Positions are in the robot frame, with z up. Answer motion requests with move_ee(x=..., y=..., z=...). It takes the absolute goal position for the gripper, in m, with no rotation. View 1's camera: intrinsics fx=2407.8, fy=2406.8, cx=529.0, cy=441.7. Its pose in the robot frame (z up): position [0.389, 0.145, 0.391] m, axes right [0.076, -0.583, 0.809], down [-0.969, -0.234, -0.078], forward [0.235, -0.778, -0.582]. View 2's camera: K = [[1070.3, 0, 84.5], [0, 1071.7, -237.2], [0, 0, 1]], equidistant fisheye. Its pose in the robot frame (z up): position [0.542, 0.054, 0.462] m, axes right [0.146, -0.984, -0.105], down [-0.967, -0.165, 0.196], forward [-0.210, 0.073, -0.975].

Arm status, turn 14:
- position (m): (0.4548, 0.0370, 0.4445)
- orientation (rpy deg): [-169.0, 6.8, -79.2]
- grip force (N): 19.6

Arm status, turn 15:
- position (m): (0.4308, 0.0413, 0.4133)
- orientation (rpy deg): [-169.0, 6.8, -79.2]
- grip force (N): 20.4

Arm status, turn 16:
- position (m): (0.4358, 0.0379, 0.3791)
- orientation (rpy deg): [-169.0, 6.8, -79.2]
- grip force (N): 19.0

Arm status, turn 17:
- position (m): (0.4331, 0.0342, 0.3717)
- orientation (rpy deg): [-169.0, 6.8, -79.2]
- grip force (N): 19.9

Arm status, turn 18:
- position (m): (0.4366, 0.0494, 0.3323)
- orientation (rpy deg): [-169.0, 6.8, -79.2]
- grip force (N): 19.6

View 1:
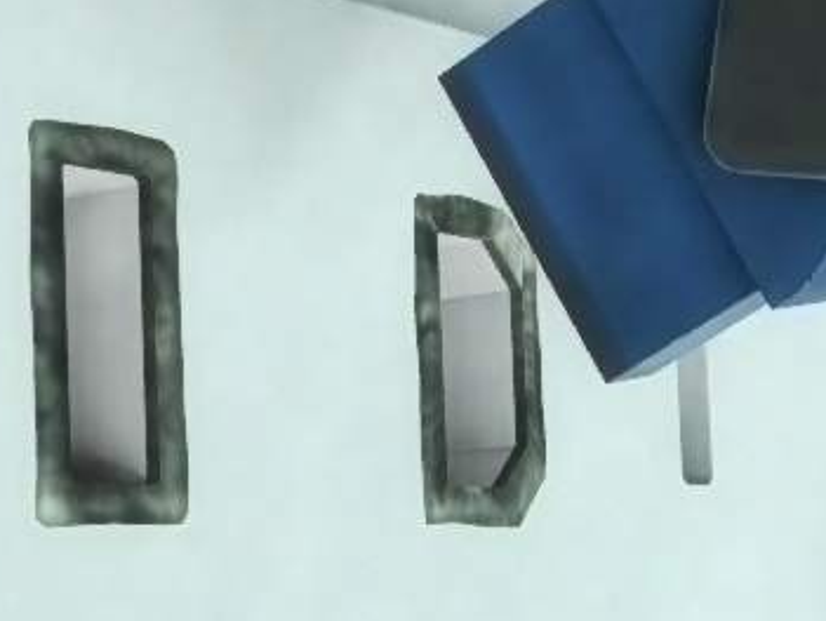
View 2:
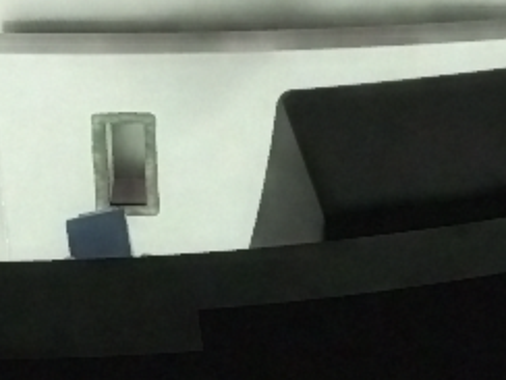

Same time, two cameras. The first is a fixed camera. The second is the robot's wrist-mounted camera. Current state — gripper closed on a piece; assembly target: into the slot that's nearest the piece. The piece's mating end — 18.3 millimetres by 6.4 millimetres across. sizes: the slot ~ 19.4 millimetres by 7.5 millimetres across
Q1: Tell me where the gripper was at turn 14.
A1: (0.4548, 0.0370, 0.4445)
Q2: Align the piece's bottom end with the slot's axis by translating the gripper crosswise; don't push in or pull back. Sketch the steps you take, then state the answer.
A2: Now at (0.4366, 0.0494, 0.3323)
Move by (-0.0014, -0.0008, 0.0000)
x: 0.4366 - 0.0014 = 0.4352
y: 0.0494 - 0.0008 = 0.0486
z: 0.3323 + 0.0000 = 0.3323
Final answer: move_ee(x=0.4352, y=0.0486, z=0.3323)
